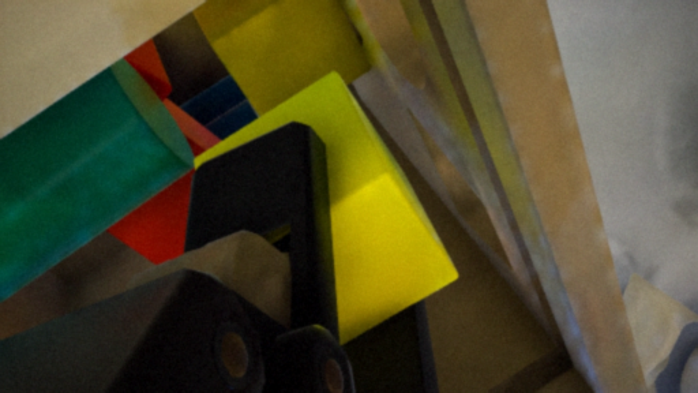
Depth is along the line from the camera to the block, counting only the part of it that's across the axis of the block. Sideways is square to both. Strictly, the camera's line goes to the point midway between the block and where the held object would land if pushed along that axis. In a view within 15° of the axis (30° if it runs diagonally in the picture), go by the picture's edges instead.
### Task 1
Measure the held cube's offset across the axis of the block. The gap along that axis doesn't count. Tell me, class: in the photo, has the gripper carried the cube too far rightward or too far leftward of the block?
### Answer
It has carried it too far leftward.

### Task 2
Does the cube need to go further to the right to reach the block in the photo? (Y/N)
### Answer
Y

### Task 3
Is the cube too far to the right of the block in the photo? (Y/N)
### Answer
N

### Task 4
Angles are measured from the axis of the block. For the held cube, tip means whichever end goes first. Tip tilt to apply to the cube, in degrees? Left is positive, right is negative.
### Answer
+6.6°

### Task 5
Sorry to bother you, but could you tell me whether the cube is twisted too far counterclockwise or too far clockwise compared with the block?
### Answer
Counterclockwise

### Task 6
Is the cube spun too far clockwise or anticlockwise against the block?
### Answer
anticlockwise

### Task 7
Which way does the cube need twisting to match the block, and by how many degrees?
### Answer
Clockwise, 3.6°
